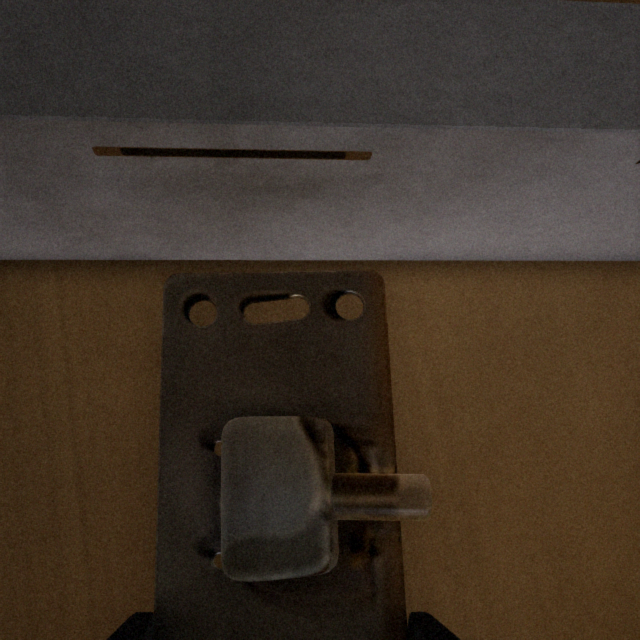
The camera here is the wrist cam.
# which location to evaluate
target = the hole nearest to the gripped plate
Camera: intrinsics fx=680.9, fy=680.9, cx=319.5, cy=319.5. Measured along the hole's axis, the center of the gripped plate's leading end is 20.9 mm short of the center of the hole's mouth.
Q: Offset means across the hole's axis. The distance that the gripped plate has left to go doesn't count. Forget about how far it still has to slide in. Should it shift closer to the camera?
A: Yes
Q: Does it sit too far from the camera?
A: Yes.
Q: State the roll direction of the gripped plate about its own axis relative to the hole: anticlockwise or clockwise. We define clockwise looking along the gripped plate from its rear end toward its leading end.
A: anticlockwise
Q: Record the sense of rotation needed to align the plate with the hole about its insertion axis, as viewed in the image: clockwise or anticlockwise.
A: clockwise
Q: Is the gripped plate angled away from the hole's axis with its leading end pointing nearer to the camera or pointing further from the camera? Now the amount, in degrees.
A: 0 degrees
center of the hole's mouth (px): x=235, y=153
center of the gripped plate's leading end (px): x=272, y=270
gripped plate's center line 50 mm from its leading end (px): x=279, y=569
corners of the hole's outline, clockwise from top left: x=119, y=147, x=346, y=152, x=344, y=159, x=122, y=155
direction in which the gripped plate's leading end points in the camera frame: [-0.04, -0.97, 0.26]
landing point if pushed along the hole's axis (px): x=270, y=163
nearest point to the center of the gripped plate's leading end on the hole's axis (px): x=235, y=263
